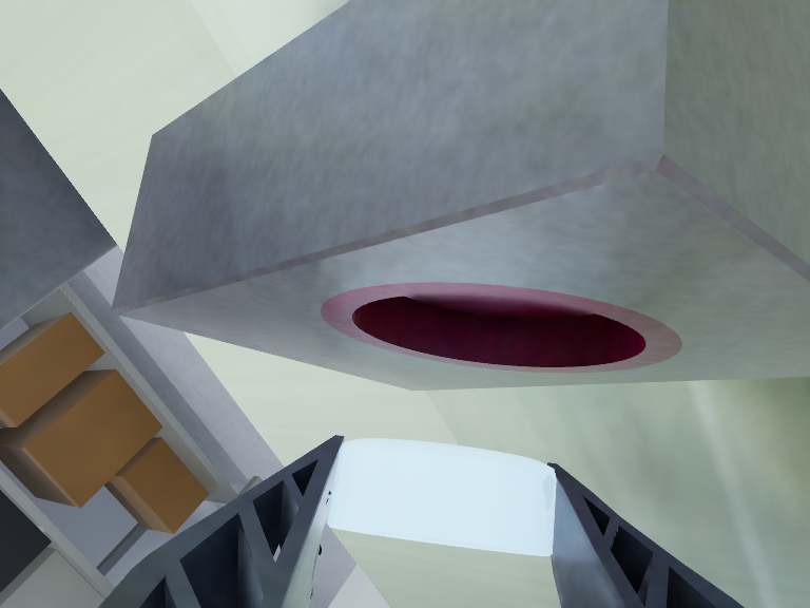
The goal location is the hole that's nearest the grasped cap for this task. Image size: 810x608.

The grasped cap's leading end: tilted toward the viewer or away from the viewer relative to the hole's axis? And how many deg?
Away, 1°

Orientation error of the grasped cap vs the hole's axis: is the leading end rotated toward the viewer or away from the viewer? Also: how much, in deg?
Away, 1°

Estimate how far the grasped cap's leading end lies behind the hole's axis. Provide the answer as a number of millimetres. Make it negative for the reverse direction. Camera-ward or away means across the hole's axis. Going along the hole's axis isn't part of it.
22

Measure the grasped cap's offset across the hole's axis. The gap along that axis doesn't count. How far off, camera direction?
22 mm too far from the camera.

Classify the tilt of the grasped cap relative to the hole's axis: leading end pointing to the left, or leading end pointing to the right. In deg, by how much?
0°
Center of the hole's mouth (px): [494, 336]
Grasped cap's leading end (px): [447, 453]
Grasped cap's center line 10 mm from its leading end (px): [440, 522]
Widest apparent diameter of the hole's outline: 295 px
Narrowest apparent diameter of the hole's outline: 68 px
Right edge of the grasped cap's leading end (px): [555, 467]
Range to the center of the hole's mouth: 9.3 cm
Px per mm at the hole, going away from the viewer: 1.8
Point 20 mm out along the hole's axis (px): [479, 500]
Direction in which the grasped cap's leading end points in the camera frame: [0.12, -0.95, 0.28]
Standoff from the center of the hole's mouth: 14 mm
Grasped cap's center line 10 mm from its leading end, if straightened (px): [440, 522]
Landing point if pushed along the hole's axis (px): [456, 364]
